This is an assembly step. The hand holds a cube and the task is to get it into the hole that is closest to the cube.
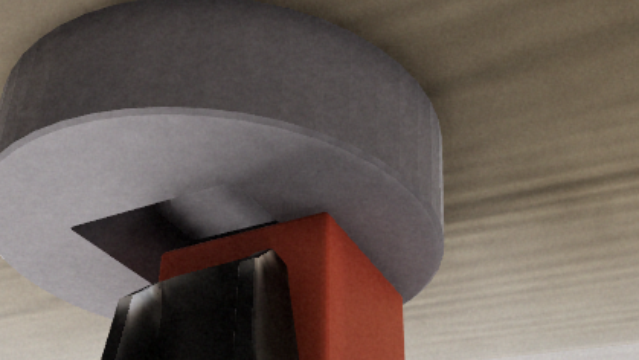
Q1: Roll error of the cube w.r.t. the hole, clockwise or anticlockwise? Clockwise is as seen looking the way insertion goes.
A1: Clockwise
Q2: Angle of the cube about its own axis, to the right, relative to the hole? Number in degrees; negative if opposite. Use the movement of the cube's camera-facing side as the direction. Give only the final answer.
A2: 2
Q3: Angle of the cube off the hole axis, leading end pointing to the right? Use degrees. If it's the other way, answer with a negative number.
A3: -2
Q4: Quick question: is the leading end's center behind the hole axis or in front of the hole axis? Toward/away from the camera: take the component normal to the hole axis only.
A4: Behind
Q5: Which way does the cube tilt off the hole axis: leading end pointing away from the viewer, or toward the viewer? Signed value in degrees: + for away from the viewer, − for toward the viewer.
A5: 2
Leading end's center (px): [284, 274]
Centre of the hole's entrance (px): [206, 252]
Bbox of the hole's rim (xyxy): [68, 181, 338, 306]
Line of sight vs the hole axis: 62°
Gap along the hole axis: 1 mm
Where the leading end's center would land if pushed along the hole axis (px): [285, 270]
